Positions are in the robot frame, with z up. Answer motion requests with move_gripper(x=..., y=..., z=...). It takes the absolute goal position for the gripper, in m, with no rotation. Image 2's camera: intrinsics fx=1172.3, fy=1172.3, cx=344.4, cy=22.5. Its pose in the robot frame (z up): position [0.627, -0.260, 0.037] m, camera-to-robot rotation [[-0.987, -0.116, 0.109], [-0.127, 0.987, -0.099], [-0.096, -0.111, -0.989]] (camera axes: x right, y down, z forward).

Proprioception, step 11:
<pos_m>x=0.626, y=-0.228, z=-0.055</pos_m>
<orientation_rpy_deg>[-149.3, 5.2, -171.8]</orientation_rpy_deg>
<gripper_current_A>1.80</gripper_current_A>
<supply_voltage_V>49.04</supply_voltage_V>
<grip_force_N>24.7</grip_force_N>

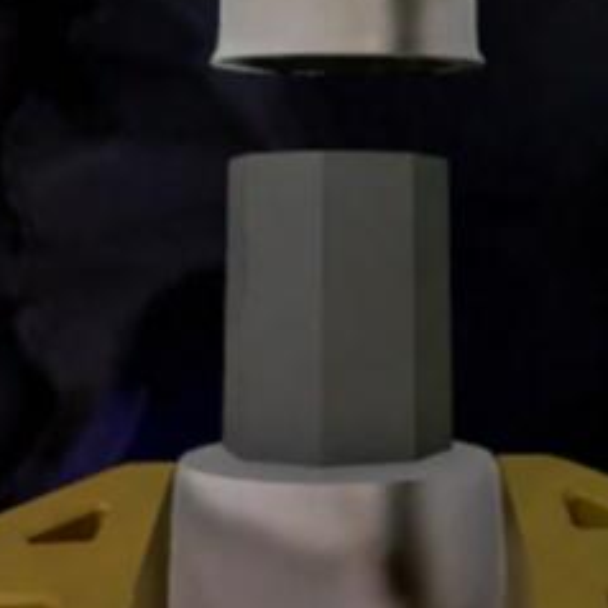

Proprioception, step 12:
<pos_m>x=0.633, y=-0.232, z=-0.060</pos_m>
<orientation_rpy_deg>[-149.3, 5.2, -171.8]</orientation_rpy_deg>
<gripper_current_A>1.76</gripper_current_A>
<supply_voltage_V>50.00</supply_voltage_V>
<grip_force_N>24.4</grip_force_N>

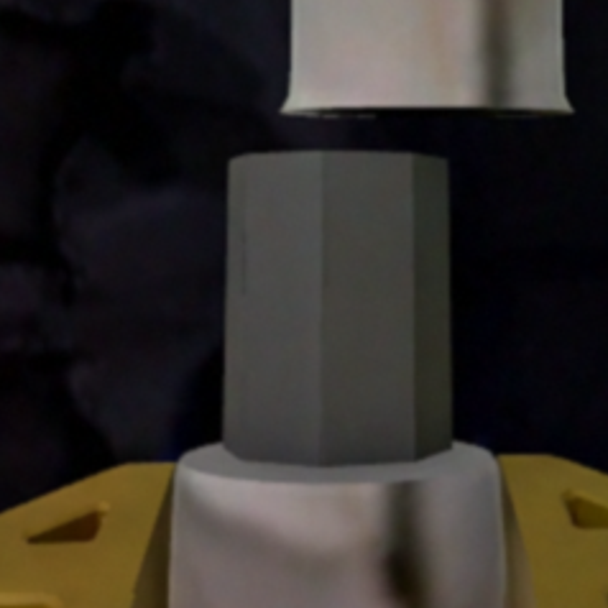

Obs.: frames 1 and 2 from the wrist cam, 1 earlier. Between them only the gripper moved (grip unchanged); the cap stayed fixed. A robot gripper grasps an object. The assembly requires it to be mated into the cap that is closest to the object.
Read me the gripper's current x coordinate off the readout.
0.633
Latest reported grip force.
24.4 N
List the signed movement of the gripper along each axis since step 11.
x=0.007, y=-0.004, z=-0.005
